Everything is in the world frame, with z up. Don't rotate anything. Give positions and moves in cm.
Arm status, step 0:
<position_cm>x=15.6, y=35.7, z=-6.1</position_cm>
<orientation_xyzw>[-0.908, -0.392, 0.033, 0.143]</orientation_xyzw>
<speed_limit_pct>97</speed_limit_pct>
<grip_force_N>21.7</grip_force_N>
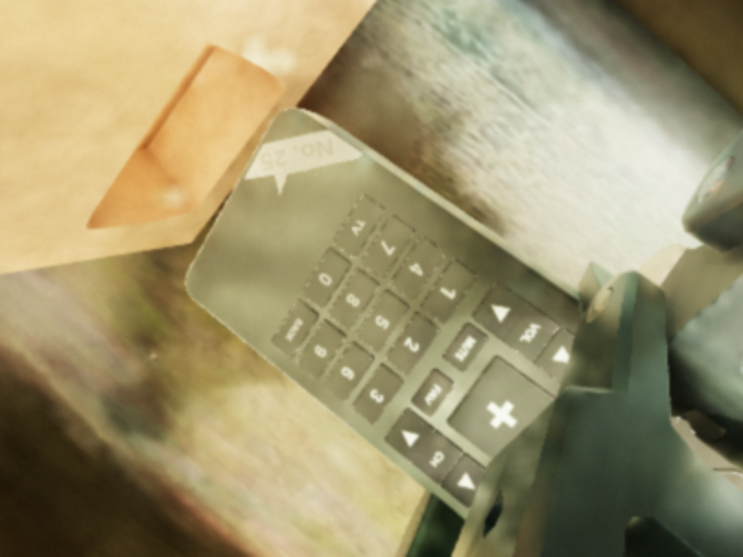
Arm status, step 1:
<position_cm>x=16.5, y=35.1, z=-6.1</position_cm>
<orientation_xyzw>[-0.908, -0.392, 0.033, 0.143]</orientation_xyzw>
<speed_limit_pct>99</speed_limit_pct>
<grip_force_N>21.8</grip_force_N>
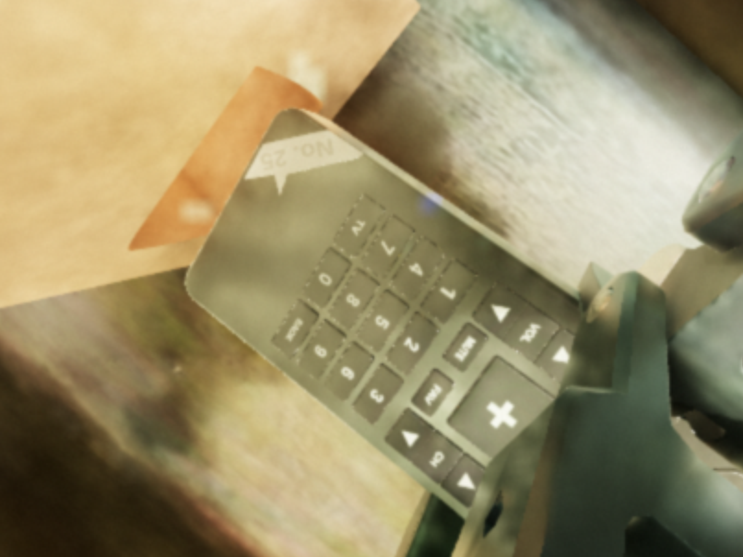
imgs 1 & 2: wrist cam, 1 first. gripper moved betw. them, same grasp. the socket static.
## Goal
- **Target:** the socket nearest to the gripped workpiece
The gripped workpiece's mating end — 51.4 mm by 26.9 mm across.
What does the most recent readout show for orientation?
[-0.908, -0.392, 0.033, 0.143]
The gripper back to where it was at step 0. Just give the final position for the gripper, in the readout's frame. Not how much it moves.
x=15.6, y=35.7, z=-6.1
